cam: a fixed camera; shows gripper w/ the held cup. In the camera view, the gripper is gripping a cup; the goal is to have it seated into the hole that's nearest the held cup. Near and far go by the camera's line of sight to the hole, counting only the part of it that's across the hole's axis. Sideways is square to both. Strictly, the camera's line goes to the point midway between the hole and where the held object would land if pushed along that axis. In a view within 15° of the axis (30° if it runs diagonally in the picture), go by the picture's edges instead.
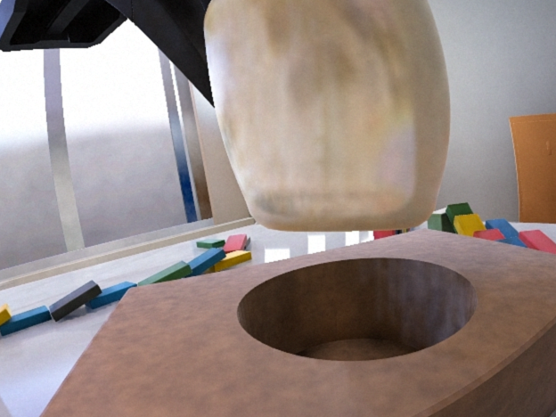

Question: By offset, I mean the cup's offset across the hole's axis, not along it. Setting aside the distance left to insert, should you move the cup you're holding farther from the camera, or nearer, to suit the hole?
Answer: Farther

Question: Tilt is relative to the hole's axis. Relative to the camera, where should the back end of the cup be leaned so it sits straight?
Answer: Toward the camera

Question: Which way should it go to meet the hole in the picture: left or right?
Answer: Right

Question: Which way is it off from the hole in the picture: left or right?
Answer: Left

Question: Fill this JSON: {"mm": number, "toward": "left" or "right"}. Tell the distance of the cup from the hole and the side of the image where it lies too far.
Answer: {"mm": 2, "toward": "left"}

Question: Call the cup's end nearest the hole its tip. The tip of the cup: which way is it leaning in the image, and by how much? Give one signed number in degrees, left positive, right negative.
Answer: 5°

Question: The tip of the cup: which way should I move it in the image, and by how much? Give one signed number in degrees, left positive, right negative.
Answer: -5°

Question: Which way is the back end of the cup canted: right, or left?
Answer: It's canted right.
